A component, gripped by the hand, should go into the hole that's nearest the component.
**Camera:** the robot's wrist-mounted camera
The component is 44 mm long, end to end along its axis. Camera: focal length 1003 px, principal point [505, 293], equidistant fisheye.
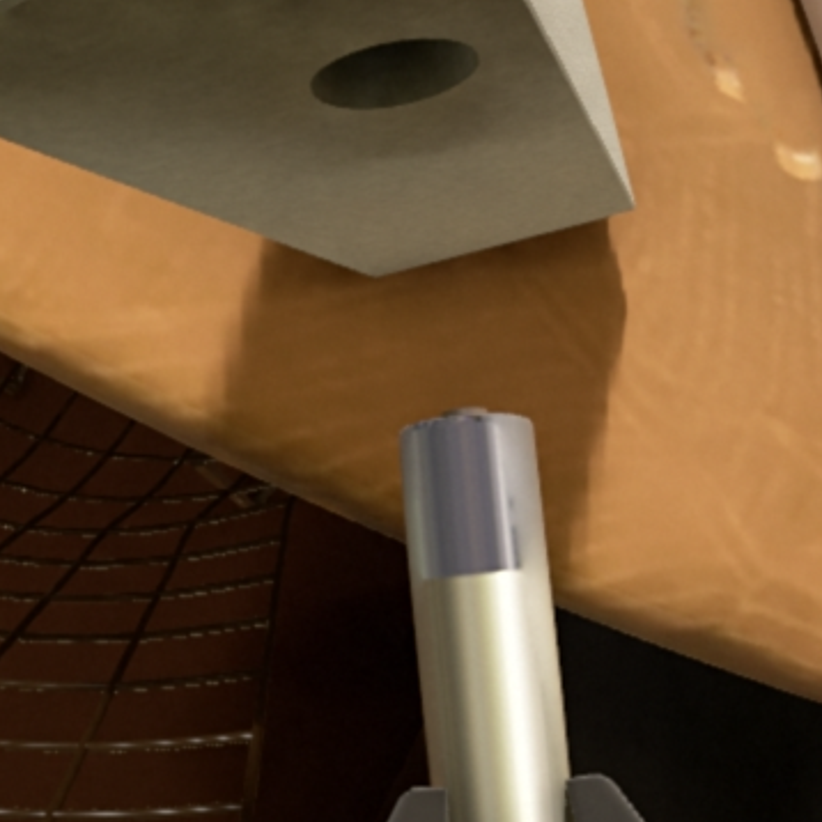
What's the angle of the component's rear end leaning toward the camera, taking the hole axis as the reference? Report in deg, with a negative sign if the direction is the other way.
8

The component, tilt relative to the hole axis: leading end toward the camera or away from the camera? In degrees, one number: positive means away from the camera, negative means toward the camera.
8

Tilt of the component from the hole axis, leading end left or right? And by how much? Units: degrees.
Right, 7 degrees

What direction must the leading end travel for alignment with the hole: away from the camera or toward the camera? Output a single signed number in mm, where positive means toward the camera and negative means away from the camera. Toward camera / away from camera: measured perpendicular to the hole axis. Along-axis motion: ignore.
0.4
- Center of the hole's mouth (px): [395, 75]
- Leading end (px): [463, 411]
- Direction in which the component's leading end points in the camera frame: [-0.10, -0.95, 0.29]
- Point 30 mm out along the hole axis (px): [468, 435]
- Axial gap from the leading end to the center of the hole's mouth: 28.1 mm
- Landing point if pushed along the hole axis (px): [395, 76]
